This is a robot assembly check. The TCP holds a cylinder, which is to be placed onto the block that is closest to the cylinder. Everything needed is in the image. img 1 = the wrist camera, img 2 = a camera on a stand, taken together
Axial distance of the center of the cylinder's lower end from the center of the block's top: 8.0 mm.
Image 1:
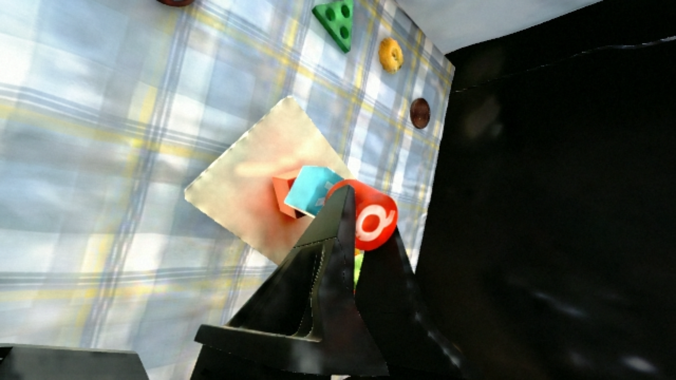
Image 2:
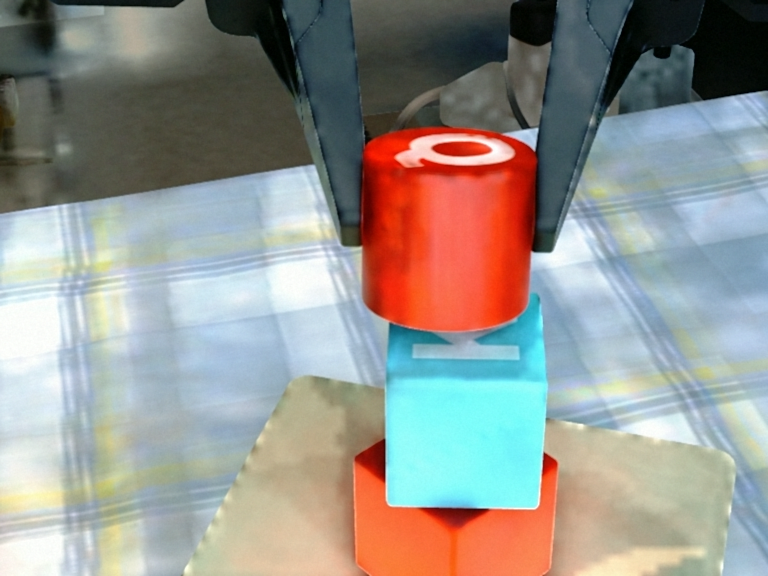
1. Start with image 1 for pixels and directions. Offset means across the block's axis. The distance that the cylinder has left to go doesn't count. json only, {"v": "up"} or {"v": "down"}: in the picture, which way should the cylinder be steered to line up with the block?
{"v": "up"}
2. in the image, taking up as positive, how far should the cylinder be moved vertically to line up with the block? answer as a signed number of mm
+0.8 mm
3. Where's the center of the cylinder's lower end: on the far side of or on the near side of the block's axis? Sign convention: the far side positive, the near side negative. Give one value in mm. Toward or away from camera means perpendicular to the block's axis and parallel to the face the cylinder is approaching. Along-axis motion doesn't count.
3.9
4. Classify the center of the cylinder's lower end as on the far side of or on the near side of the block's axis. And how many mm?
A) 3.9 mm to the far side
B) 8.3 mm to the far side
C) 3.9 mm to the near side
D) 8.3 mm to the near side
A
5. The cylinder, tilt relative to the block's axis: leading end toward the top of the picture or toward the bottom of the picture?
Up
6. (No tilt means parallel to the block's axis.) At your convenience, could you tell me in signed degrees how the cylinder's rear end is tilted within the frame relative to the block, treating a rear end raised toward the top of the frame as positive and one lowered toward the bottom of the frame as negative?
-12°
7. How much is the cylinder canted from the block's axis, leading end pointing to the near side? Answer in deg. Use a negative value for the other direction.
-4
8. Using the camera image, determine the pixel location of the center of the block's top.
[333, 198]
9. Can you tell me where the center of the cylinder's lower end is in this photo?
[346, 203]
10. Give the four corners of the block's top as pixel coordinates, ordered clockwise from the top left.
[326, 165], [358, 188], [339, 229], [304, 211]
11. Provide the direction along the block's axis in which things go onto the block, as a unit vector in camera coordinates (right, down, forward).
[-0.58, -0.11, 0.80]
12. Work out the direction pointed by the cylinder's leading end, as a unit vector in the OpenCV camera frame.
[-0.46, -0.30, 0.84]
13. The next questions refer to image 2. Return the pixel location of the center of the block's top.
[465, 334]
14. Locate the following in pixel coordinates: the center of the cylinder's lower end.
[444, 299]
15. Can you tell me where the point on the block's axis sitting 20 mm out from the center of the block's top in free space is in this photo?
[468, 244]
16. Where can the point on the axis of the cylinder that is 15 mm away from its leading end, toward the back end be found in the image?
[447, 222]
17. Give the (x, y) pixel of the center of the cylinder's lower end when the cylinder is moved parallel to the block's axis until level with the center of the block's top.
[444, 335]
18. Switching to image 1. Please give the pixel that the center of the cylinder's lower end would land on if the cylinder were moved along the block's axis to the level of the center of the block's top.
[338, 201]
